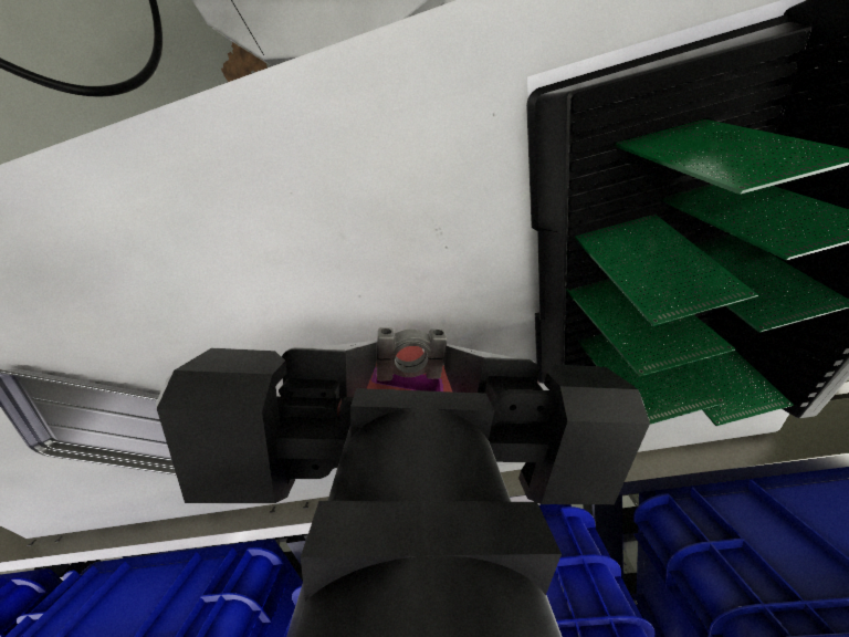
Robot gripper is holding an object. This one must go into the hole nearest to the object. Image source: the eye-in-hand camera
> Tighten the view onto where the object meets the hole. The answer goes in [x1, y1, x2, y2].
[320, 280, 460, 420]
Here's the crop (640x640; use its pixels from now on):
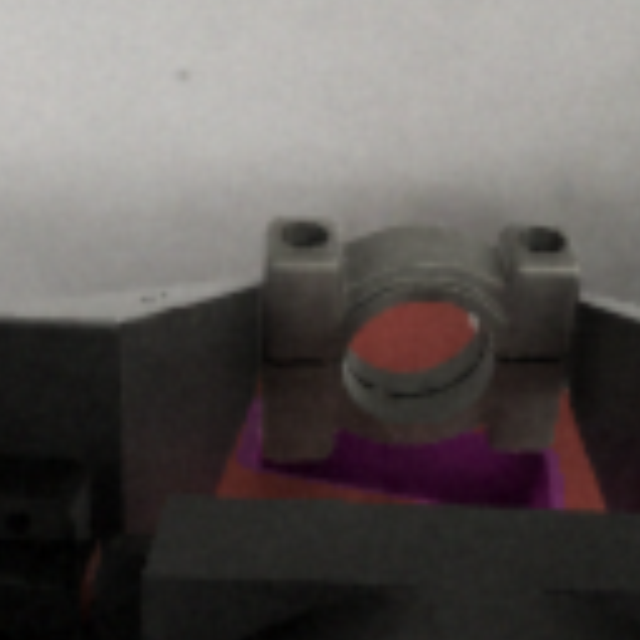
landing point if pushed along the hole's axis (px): (392, 477)
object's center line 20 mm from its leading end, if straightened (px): (434, 342)
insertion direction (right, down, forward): [-0.26, 0.85, 0.46]
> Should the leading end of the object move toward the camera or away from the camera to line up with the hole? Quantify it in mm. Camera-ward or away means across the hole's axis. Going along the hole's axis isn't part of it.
5.9 mm away
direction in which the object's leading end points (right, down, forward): [-0.10, 0.88, 0.46]
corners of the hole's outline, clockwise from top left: (266, 394), (546, 448), (553, 522), (251, 467)
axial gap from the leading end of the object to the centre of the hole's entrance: 9.6 mm
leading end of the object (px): (405, 435)
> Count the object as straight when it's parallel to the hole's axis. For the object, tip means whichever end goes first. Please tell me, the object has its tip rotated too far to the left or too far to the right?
Too far to the right.
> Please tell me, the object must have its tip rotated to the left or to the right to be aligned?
To the left.
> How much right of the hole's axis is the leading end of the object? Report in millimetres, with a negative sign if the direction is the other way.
-1.4
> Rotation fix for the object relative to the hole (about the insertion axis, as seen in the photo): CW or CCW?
CW
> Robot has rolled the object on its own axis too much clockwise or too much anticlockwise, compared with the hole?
anticlockwise
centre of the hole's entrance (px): (407, 457)
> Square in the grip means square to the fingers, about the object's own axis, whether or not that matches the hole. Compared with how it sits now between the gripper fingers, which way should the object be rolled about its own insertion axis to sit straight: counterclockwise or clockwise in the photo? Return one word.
clockwise
